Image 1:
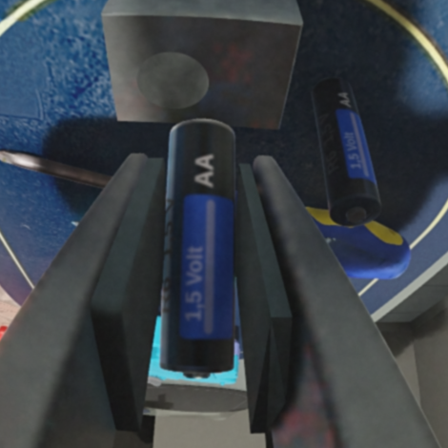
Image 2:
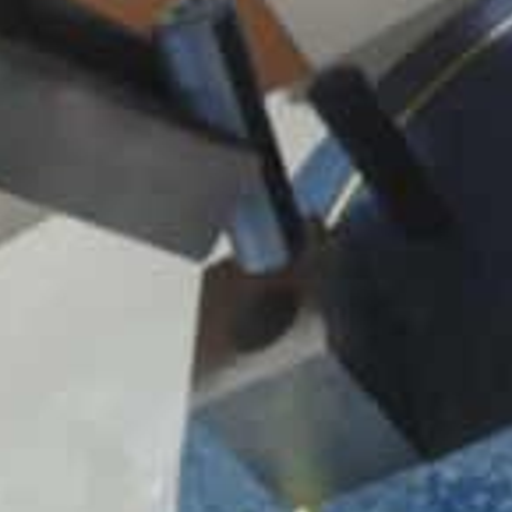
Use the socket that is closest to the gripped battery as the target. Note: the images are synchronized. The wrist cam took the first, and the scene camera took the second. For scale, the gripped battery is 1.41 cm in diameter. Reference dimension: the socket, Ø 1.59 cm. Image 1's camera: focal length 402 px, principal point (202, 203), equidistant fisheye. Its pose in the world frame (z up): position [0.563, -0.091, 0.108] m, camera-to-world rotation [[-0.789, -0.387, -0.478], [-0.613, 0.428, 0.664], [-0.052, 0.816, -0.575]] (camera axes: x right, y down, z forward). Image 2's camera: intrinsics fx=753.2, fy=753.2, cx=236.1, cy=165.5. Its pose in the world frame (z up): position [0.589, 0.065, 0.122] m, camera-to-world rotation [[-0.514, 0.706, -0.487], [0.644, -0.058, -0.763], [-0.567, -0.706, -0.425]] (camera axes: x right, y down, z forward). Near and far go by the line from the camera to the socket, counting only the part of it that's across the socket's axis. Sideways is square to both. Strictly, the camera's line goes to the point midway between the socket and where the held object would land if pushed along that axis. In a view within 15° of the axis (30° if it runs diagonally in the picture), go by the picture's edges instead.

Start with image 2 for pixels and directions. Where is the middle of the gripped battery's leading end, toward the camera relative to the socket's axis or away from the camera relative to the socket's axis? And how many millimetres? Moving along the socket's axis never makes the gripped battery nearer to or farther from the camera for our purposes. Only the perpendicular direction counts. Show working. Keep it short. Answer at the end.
Image 2: leading end at (272, 249), socket at (263, 319)
Image 1: leading end at (202, 132), socket at (172, 81)
Let g be the gap along the axis, d the offset away from image 2's camera, and s the offset to the right in image 2
s ≈ 9.7 mm
In image 2 it looks 8.4 mm out along the axis: 0.82 g + 0.58 d - 0.02 s = 8.4
In image 1 it looks 9.8 mm out along the axis: 0.62 g - 0.45 d + 0.65 s = 9.8
Solving: g = 8.1 mm, d = 3.4 mm
Answer: 3.4 mm away
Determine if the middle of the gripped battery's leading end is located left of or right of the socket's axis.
right
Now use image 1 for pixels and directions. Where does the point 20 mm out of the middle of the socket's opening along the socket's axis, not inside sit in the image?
(161, 147)
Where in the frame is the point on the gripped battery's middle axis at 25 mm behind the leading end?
(199, 246)
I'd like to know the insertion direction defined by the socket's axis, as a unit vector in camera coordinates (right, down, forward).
[0.05, -0.82, 0.58]
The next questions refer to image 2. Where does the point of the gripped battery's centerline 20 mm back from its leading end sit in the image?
(241, 161)
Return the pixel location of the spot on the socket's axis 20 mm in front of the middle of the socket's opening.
(201, 249)
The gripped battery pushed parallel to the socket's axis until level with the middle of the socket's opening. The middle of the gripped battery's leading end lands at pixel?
(295, 277)
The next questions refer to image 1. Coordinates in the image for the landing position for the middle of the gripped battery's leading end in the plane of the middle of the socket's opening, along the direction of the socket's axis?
(204, 108)
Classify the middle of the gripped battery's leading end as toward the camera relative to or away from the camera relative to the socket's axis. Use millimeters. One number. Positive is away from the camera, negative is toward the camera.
6.6
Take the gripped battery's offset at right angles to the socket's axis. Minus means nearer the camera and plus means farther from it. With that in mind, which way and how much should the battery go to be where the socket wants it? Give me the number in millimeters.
-6.6 mm
